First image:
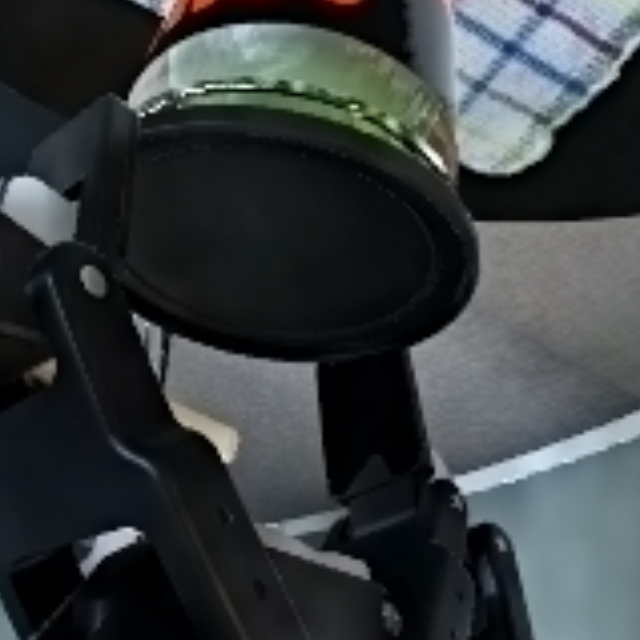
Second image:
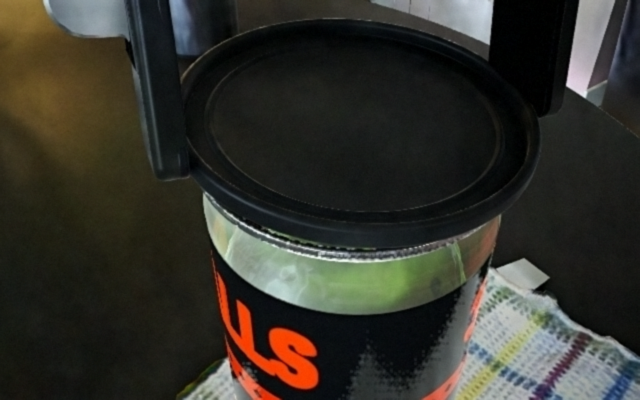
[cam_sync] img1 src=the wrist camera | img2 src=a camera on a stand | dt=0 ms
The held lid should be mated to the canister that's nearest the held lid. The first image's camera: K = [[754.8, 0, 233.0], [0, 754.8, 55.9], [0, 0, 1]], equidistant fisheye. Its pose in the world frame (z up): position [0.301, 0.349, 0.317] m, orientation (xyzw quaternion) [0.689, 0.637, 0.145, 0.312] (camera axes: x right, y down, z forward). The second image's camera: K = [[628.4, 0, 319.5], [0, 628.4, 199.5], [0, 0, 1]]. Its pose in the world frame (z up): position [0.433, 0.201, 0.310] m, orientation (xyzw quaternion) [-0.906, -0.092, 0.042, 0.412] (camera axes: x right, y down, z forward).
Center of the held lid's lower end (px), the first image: [267, 248]
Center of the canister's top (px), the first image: [272, 230]
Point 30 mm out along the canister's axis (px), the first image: [243, 360]
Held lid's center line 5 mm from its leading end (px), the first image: [262, 269]
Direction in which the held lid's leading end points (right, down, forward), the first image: [0.20, -0.66, 0.72]
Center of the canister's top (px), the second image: [354, 137]
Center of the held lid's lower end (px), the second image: [354, 121]
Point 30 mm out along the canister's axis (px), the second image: [359, 16]
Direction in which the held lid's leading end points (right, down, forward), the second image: [-0.06, 0.74, 0.67]
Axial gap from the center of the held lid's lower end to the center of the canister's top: 4.8 mm
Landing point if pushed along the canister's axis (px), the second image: [353, 138]
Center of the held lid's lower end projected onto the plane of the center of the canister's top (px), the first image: [271, 229]

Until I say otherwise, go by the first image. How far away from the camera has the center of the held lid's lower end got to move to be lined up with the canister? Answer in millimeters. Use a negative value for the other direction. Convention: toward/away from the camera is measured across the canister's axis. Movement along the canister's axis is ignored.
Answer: 0.1

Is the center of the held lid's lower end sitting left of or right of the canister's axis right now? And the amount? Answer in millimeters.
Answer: 0.2 mm left

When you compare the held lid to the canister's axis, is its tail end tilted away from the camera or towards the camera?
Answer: Away

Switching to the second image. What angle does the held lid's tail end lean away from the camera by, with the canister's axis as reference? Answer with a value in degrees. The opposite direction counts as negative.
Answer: -0.9

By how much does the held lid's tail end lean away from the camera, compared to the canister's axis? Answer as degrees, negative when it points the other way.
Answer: -0.9
